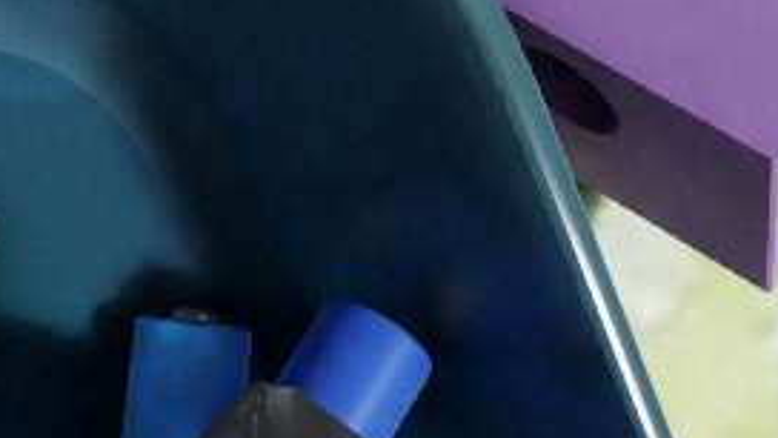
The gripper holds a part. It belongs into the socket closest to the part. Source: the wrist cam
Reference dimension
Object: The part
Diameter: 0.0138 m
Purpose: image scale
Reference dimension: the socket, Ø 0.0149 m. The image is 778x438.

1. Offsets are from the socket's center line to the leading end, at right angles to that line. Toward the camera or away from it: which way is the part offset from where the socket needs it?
Away
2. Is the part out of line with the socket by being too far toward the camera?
No
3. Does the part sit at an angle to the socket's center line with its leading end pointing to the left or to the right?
Left
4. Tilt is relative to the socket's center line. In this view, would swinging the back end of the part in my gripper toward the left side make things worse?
No
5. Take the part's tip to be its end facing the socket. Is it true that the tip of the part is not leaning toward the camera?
Yes
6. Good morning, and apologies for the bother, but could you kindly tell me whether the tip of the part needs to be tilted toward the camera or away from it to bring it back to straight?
Toward
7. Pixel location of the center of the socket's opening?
(563, 90)
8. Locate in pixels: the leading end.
(385, 326)
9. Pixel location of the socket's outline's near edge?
(578, 71)
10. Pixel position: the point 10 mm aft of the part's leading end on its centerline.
(340, 399)
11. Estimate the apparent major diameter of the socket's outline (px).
134
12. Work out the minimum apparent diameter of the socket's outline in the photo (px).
45
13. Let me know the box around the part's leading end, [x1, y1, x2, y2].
[336, 290, 435, 360]
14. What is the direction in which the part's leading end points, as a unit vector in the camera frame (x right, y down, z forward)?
[0.48, -0.82, 0.30]
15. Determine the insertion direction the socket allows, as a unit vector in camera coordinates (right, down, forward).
[0.59, -0.80, 0.11]
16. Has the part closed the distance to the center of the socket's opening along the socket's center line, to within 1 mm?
No
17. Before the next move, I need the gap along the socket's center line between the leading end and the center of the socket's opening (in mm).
33.0
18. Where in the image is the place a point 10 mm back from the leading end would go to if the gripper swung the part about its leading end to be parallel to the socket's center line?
(331, 398)
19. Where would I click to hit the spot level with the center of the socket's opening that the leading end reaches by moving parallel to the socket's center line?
(558, 94)
